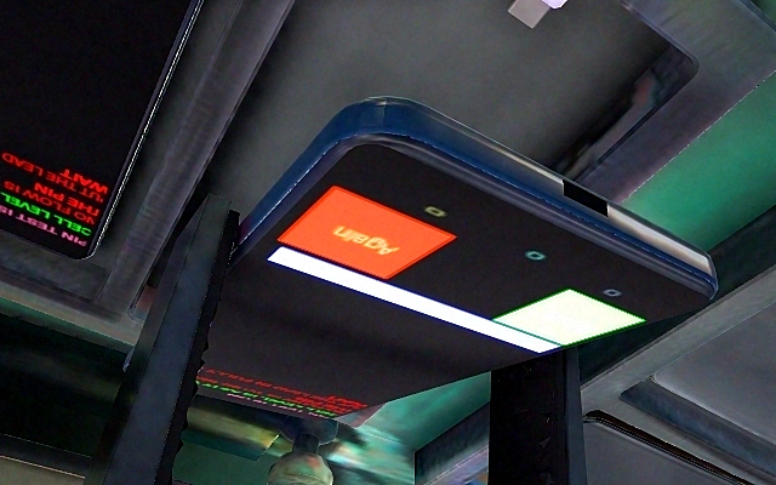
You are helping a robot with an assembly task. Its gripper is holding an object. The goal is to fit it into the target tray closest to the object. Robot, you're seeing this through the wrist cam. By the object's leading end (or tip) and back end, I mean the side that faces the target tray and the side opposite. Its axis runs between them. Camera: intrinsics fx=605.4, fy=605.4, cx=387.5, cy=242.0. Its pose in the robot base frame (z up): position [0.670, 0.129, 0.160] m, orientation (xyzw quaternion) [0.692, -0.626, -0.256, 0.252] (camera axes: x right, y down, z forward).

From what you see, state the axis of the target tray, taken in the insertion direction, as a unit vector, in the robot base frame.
[0.00, 0.00, -1.00]

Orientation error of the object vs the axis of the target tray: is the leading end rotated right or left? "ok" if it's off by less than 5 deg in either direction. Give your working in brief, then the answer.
Leading end at x=336, y=317
10 mm back along its center line: x=330, y=356
If it were straight, that would be at x=332, y=349
The difference has a component of 1.0 px left
At about 4.18 px/mm, that's 1.0 / 4.18 = 0.2 mm
Its back end leans asin(0.2 / 10) = 1° that way, so its leading end points right
Final answer: ok

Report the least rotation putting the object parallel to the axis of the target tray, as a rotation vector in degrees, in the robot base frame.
[2, 19, 0]

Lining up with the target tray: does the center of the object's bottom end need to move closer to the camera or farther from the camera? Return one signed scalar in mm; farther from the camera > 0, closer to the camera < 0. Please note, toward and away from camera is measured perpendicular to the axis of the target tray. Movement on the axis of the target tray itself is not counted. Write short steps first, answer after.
Leading end at x=336, y=317, target tray at x=358, y=216
Gap along the axis ≈ 39.6 mm
Pushed straight in, it lands at x=349, y=216
Its miss has a component of 1.3 px farther from the camera
Scale that way ≈ 2.57 px/mm
Offset = 1.3 / 2.57 = 0.5 mm
Final answer: -0.5

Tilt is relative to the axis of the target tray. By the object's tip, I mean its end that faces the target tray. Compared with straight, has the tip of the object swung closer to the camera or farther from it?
closer

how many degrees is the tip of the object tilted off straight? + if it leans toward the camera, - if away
+19°

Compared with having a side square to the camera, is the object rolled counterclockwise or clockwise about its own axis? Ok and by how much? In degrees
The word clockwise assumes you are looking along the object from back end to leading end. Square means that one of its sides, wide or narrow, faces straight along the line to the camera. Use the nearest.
24 deg clockwise

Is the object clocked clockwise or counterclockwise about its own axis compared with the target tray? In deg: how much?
1 deg clockwise

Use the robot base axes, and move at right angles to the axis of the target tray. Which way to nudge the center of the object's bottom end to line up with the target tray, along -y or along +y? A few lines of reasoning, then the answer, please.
Move right ≈ 2.4 mm, along [-0.05, -1.00, 0.00]
Move farther from the camera ≈ -0.5 mm, along [-1.00, 0.05, 0.00]
y: 2.4 × -1.0 + -0.5 × 0.05 = -2.4 mm
Final answer: -y

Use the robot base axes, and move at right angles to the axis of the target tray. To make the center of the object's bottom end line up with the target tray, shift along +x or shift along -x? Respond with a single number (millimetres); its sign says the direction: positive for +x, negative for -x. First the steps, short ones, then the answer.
Move right ≈ 2.4 mm, along [-0.05, -1.00, 0.00]
Move farther from the camera ≈ -0.5 mm, along [-1.00, 0.05, 0.00]
x: 2.4 × -0.05 + -0.5 × -1.0 = 0.4 mm
Final answer: 0.4

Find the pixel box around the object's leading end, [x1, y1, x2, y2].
[128, 68, 726, 399]

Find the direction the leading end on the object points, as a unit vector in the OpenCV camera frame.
[0.10, -0.87, 0.48]

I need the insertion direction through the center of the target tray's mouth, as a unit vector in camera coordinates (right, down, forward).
[0.04, -0.67, 0.74]
